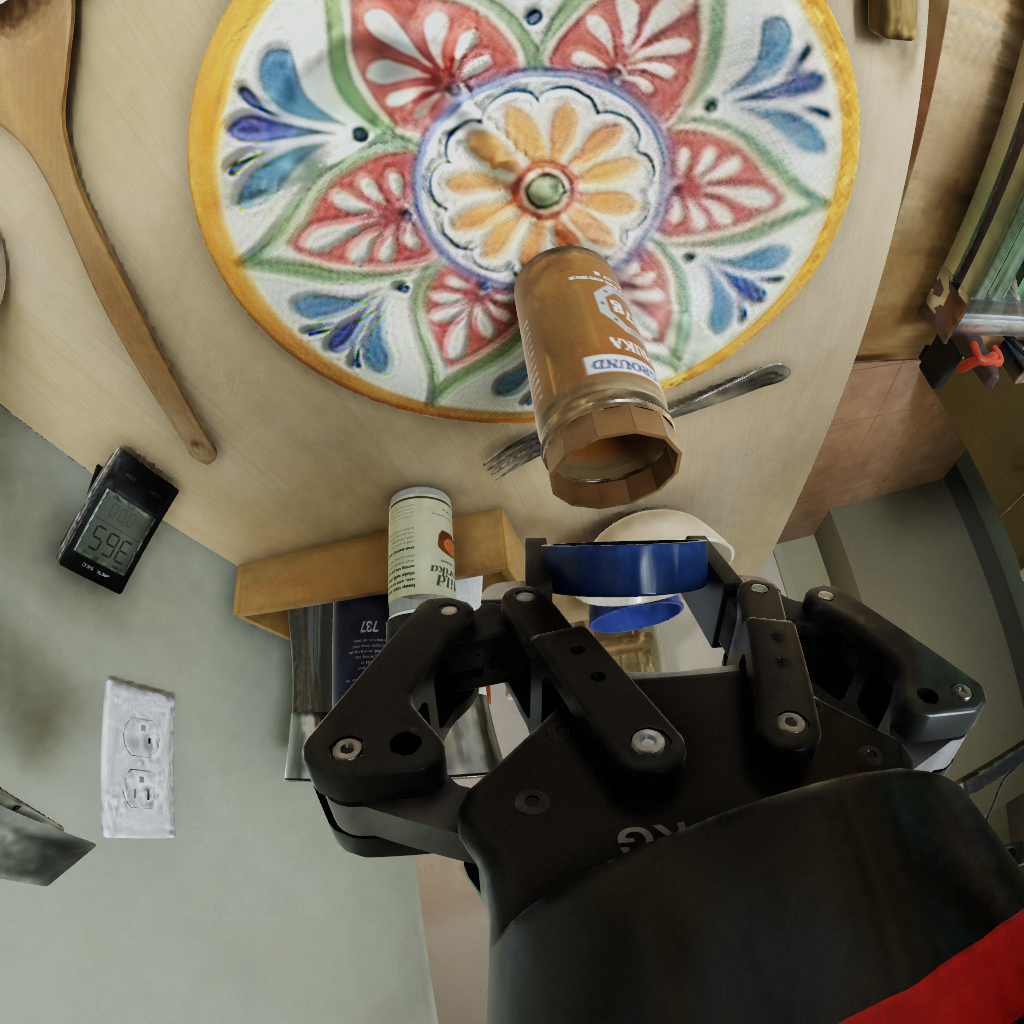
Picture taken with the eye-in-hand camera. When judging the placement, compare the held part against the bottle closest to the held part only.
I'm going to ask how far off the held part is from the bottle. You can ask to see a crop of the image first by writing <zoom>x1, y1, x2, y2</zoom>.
<zoom>480, 410, 740, 670</zoom>
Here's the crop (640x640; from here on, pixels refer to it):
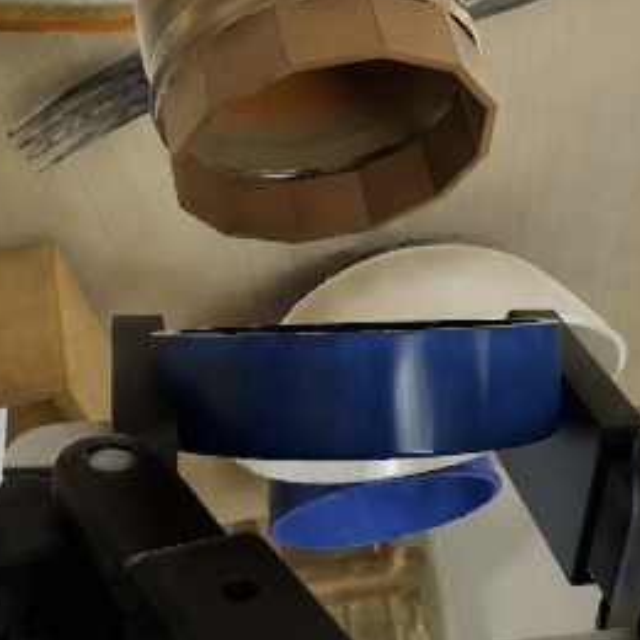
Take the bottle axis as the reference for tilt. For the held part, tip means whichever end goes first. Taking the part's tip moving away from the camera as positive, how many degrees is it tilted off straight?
-24.8°
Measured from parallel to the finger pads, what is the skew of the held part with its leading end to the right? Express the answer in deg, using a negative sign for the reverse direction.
-1.3
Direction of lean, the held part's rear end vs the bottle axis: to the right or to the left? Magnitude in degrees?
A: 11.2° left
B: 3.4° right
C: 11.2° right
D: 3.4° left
A
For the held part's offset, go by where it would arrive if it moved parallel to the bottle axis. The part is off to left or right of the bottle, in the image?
Left
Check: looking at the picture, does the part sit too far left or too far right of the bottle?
Too far left
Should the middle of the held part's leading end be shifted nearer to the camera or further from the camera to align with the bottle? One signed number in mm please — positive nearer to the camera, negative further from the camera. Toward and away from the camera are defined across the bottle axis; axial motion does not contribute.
0.1
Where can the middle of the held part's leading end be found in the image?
(355, 326)
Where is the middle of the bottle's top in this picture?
(336, 159)
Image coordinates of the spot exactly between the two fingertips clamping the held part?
(327, 369)
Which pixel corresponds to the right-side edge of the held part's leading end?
(558, 319)
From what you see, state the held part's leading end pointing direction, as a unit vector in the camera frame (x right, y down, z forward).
[-0.03, -1.00, 0.04]
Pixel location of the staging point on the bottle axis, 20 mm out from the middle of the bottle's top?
(368, 293)
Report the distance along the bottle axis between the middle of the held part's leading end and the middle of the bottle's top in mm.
23.9 mm
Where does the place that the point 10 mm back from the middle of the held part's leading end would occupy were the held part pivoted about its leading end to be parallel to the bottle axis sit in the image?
(371, 401)
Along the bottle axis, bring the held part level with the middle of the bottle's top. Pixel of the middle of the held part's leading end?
(318, 164)
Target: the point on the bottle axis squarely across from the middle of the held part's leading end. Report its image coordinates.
(375, 321)
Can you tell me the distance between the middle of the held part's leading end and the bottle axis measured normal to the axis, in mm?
2.5 mm
